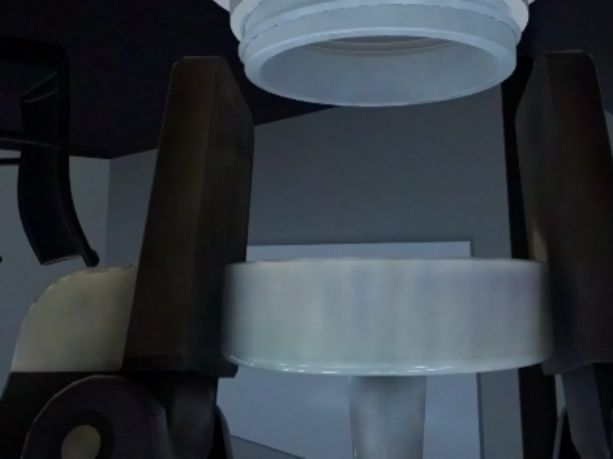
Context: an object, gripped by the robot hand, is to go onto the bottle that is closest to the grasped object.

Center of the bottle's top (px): (380, 77)
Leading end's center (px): (385, 265)
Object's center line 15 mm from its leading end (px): (386, 392)
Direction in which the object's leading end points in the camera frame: [-0.01, -0.97, 0.24]
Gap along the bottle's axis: 23.7 mm
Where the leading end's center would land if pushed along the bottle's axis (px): (381, 84)
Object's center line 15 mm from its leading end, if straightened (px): (388, 389)

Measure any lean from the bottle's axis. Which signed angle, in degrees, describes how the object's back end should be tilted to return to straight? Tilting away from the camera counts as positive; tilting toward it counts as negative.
+4.8°

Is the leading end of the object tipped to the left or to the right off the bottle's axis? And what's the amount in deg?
0.9 deg right

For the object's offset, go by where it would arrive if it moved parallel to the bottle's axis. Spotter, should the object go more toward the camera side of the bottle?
Yes

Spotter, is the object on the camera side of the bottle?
No
